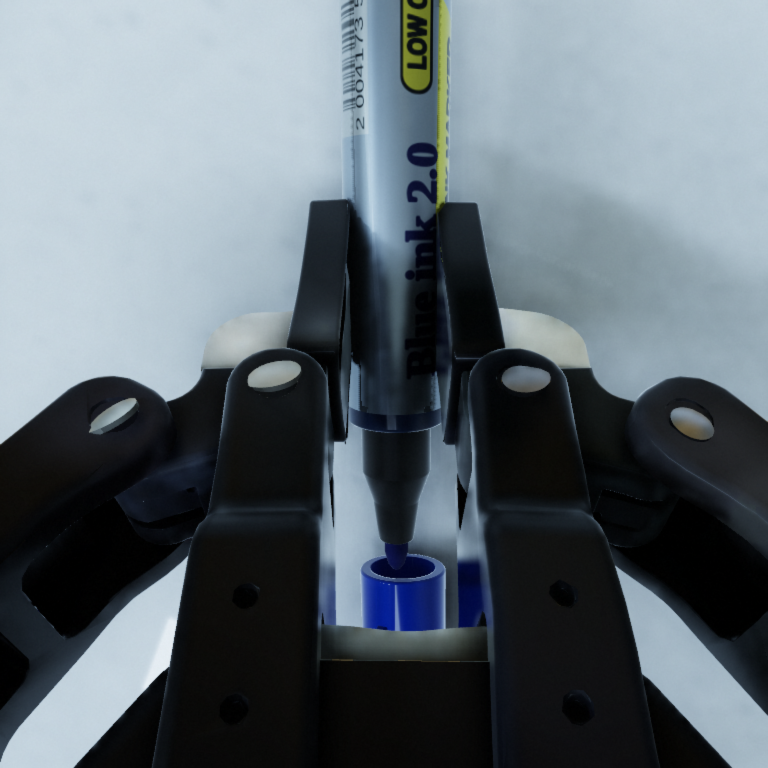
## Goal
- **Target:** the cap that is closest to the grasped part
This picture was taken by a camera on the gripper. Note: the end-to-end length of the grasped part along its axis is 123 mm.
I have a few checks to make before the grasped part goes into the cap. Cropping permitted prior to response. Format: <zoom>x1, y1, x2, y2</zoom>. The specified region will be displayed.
<zoom>240, 440, 490, 690</zoom>
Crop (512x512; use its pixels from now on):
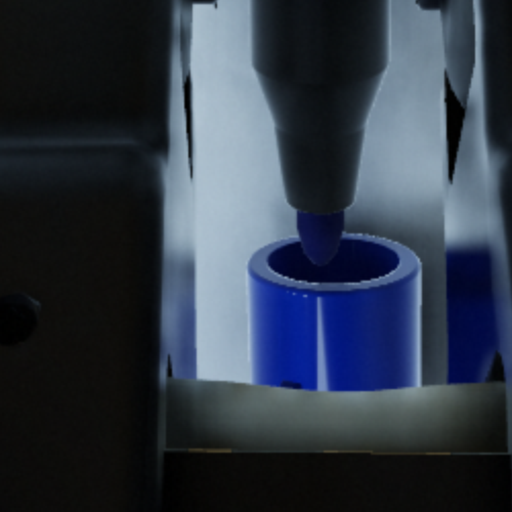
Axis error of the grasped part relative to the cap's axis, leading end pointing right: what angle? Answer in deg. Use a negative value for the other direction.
0
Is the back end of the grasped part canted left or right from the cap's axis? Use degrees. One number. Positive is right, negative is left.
0
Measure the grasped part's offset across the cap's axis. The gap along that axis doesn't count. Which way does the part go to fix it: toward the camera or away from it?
Away from the camera, 8 mm.
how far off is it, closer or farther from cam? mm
closer, 8 mm
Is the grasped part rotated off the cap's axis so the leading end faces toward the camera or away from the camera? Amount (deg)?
Away, 10°
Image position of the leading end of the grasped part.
(320, 264)
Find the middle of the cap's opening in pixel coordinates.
(333, 260)
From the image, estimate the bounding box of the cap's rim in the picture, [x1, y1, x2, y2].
[266, 238, 400, 284]
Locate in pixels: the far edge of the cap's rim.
(332, 238)
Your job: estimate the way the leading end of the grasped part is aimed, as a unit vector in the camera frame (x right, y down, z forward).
[0.01, 0.97, 0.23]
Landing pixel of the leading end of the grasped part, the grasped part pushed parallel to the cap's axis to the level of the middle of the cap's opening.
(320, 287)
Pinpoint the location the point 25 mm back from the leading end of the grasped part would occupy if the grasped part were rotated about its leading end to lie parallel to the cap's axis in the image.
(317, 6)
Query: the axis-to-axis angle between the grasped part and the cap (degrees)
10°
